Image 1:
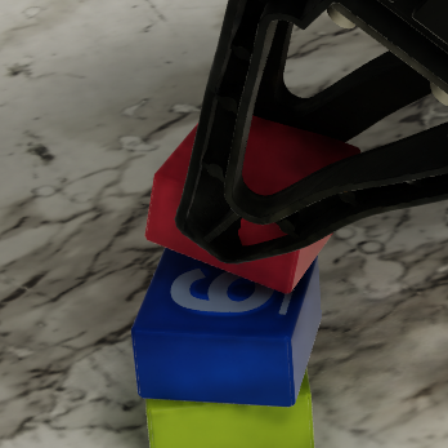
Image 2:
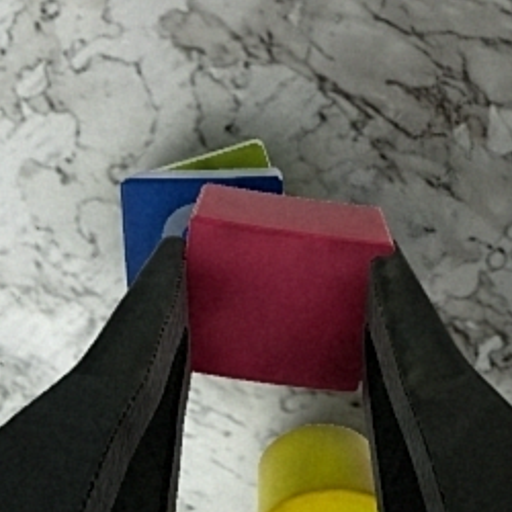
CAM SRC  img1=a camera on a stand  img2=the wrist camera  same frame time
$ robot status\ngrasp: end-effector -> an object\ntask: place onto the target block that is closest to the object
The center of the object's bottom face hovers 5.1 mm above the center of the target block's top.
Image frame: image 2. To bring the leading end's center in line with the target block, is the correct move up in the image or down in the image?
up
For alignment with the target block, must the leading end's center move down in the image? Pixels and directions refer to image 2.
no
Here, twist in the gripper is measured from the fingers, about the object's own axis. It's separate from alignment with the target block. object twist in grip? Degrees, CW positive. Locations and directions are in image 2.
+9.9°
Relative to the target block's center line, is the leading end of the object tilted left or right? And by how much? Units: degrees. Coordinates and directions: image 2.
right, 2.4°
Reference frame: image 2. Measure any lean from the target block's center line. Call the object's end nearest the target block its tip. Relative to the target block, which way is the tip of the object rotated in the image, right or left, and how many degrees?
Right, 2.4 degrees
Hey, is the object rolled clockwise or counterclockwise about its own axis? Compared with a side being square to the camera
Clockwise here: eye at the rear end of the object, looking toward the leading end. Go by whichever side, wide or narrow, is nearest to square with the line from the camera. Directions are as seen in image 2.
clockwise
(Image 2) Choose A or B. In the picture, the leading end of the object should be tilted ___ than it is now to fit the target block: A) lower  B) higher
A
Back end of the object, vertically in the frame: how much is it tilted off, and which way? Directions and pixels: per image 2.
13.3°, down
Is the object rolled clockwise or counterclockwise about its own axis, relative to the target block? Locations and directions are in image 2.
clockwise
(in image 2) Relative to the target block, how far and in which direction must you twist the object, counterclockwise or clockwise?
Twist it 11.8° counterclockwise.
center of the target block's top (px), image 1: (225, 288)
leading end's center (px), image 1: (247, 226)
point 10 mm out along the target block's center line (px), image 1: (221, 242)
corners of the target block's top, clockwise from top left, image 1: (165, 241), (319, 248), (290, 339), (127, 330)
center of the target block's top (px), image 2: (204, 256)
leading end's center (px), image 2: (280, 269)
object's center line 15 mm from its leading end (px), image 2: (278, 314)
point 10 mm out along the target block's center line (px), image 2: (198, 270)
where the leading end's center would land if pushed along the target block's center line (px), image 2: (279, 262)
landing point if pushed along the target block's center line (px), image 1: (249, 249)
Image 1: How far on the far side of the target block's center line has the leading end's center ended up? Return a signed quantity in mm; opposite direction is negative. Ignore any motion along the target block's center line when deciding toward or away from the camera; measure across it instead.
+12.7
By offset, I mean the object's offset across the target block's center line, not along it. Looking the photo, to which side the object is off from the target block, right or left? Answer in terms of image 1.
Right
